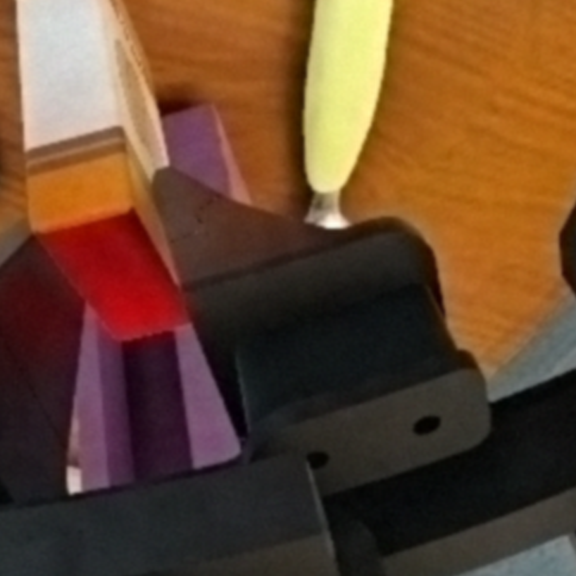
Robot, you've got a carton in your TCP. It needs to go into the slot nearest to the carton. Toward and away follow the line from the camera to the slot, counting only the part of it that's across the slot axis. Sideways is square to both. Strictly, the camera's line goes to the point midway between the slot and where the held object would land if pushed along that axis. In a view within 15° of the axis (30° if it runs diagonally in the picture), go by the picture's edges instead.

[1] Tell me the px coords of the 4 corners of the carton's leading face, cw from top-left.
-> x=82, y=81, x=149, y=62, x=201, y=324, x=116, y=344
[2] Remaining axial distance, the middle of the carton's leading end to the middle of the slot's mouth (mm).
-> 32.2 mm
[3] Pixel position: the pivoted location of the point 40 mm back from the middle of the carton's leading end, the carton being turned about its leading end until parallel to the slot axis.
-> x=72, y=72
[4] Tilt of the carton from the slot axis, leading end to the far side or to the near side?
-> Far side
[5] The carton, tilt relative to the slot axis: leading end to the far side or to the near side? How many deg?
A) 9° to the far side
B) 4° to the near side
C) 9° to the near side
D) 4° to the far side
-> D
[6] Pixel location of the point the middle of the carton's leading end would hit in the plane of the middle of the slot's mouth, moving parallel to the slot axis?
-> x=173, y=262
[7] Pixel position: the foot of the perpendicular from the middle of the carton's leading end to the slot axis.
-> x=92, y=303
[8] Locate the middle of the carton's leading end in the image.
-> x=134, y=190
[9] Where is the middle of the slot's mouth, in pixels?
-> x=138, y=365
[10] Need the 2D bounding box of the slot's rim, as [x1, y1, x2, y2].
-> [90, 231, 198, 517]
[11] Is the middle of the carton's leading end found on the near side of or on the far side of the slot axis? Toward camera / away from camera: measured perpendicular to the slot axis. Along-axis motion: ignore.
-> Far side
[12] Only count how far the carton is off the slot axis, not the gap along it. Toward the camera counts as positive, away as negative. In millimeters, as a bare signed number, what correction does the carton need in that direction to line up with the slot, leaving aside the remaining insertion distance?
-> 20.6
